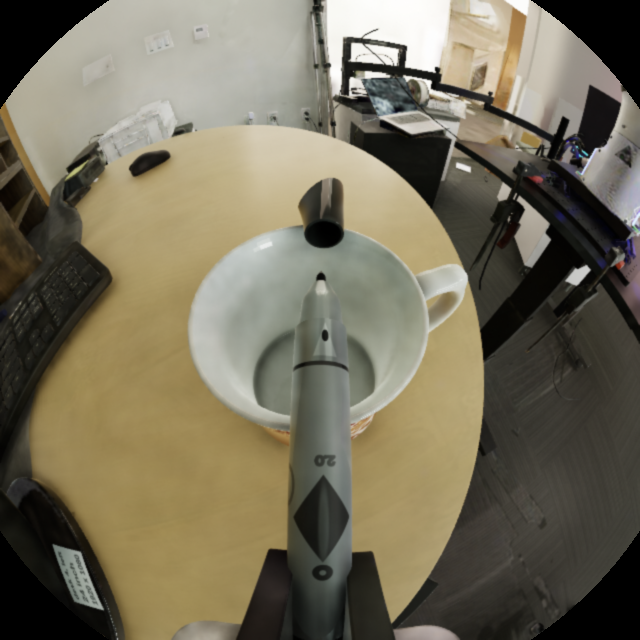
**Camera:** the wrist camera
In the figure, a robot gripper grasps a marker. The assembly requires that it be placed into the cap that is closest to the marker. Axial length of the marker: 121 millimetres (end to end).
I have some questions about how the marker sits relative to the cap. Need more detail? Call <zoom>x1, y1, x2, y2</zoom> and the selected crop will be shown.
<zoom>250, 200, 410, 360</zoom>
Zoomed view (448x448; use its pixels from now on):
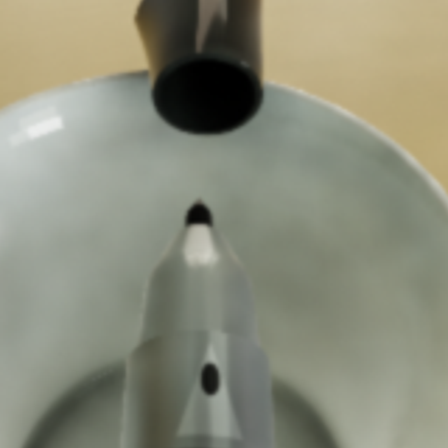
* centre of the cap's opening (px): (207,96)
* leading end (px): (199,197)
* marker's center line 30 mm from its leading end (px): (198,419)
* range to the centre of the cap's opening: 10.9 cm
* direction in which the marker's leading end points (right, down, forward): [0.01, -0.85, 0.53]
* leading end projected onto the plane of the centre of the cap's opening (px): (202,84)
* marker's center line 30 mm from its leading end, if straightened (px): (192,421)
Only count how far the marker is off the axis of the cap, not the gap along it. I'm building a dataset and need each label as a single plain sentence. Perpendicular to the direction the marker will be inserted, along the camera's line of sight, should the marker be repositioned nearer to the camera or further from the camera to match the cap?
It should be repositioned further from the camera.
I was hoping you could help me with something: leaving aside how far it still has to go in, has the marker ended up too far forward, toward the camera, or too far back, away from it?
forward
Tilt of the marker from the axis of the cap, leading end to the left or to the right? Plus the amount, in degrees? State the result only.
left, 1.1 deg
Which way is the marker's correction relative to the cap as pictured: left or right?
Right
